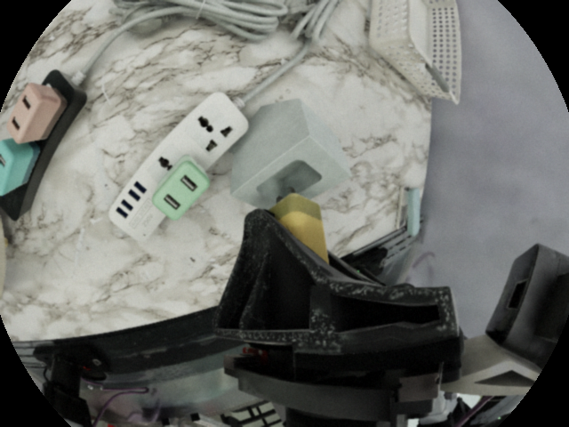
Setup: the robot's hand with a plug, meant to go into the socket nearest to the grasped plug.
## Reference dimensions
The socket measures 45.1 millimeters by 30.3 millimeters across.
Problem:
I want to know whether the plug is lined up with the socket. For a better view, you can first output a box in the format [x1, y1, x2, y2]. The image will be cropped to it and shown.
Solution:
[230, 120, 350, 240]
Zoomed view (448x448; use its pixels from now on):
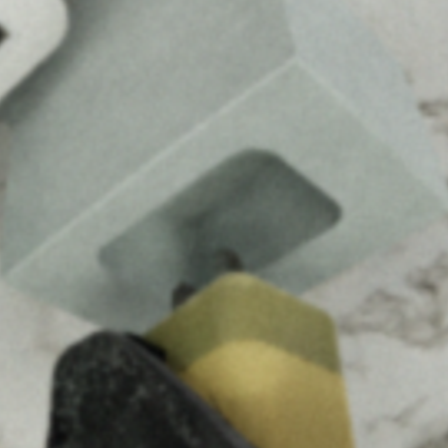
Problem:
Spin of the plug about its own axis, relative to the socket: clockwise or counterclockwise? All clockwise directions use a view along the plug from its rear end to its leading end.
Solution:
Counterclockwise
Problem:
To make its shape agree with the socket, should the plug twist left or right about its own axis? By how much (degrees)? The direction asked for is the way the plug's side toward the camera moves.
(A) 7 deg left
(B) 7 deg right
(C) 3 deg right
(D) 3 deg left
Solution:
B
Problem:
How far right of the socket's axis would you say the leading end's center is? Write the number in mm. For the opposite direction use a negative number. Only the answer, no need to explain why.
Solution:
-3
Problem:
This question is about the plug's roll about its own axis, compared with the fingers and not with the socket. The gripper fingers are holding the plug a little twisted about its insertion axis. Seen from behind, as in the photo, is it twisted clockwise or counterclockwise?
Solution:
Counterclockwise
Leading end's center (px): [206, 269]
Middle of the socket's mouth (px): [217, 236]
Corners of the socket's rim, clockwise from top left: [84, 259], [255, 138], [353, 215], [188, 312]
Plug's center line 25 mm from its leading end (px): [214, 384]
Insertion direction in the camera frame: [-0.08, -0.86, 0.51]
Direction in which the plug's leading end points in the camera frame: [-0.05, -0.85, 0.52]
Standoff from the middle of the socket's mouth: 8 mm
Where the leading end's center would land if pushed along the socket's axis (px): [202, 236]
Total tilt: 2 deg
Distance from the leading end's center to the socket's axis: 3 mm
